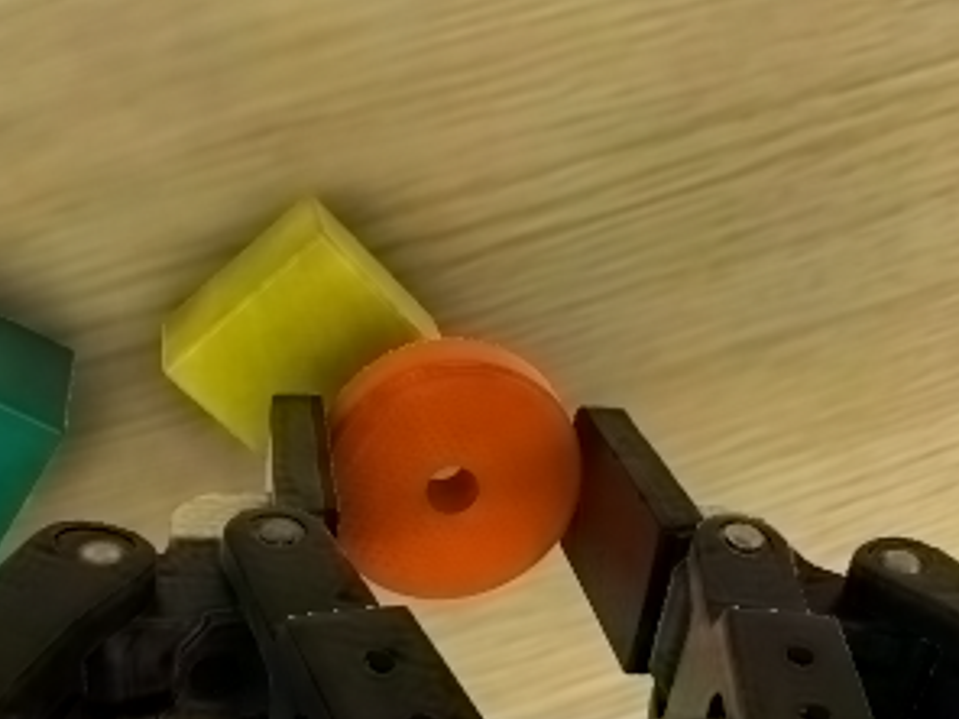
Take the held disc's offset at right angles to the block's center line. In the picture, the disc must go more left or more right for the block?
More left
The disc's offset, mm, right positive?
15 mm
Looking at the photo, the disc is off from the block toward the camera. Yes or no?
No
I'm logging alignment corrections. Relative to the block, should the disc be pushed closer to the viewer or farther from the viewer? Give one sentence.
It should be pushed closer to the viewer.
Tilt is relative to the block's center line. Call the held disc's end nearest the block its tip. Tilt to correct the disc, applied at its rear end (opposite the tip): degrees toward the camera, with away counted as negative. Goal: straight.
-7°
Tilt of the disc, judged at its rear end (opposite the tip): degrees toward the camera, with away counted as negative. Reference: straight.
7°
